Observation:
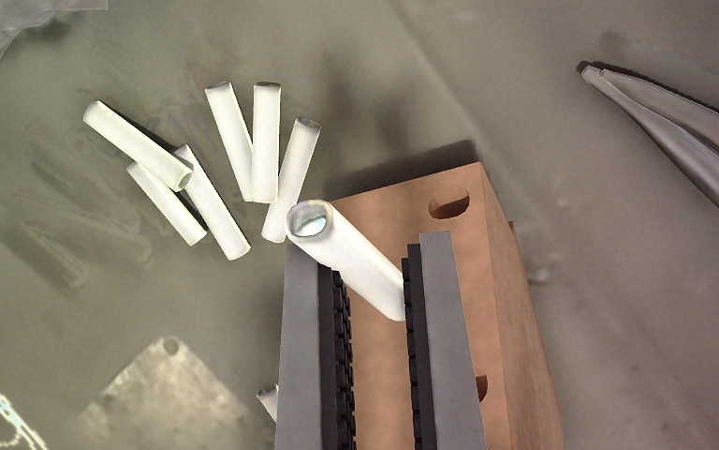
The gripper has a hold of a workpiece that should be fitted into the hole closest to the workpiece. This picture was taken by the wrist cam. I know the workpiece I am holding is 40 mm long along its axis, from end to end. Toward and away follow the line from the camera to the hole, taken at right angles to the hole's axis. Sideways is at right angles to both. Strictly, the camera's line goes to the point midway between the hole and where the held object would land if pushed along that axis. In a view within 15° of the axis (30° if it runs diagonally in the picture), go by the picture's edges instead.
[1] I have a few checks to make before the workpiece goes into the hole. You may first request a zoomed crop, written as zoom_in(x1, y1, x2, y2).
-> zoom_in(290, 70, 670, 450)
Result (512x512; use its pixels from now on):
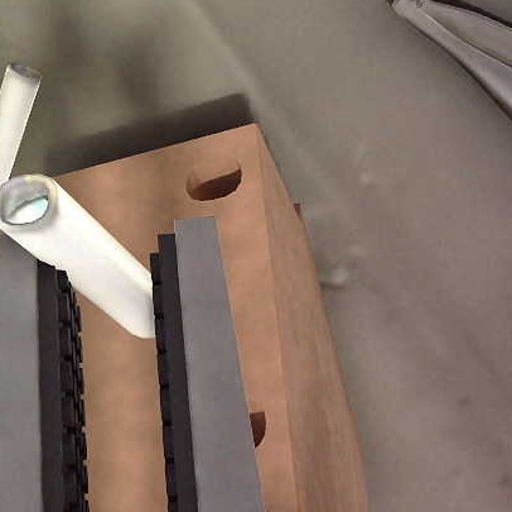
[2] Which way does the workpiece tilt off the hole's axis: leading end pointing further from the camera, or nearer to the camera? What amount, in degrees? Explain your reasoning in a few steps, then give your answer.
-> If it were straight, the workpiece would be seen about 38° from end-on
It's seen about 26° from end-on
Its rear end leans 38 - 26 = 12° nearer to the camera, so its leading end points further from the camera
Final answer: 12° further
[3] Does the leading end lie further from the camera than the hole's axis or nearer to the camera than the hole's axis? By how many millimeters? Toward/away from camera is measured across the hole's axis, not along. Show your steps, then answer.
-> Leading end at (154, 315), hole at (232, 426)
Gap along the axis ≈ 39.5 mm
Pushed straight in, it lands at (241, 447)
Its miss has a component of 22.3 px nearer to the camera
Scale that way ≈ 5.61 px/mm
Offset = 22.3 / 5.61 = 4.0 mm
Final answer: 4.0 mm nearer
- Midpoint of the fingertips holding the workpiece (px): (113, 288)
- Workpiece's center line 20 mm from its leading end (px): (97, 266)
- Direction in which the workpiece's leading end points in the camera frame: [0.37, 0.37, 0.85]
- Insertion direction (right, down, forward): [0.38, 0.58, 0.72]
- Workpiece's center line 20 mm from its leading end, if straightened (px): (95, 228)
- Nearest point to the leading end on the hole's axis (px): (144, 293)
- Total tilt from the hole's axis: 15°
